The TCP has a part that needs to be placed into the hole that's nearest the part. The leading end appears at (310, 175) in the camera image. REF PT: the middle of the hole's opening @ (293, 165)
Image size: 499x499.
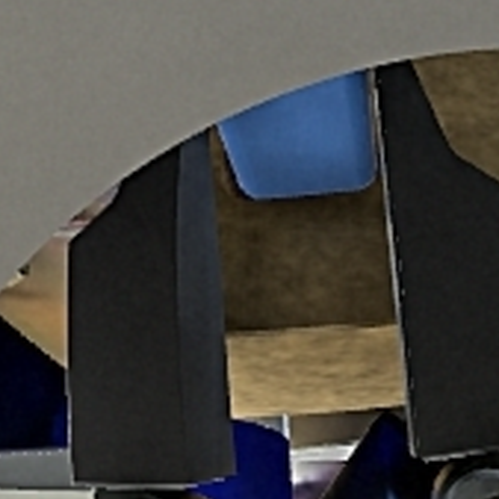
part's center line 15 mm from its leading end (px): (298, 119)
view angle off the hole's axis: 40°
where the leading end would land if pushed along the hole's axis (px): (311, 181)
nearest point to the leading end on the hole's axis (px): (292, 159)

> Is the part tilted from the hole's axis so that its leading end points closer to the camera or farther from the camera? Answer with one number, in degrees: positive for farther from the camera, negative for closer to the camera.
3

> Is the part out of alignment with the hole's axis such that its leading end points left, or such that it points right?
right

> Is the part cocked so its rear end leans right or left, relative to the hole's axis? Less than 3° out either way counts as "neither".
left

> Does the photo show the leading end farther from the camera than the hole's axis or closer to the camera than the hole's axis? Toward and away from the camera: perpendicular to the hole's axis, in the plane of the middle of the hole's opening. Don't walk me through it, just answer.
closer

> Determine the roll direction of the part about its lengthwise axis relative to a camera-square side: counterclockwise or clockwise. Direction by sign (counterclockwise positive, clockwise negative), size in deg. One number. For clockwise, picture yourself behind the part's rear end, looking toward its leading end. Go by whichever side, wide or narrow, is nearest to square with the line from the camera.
-8
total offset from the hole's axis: 4.9 mm
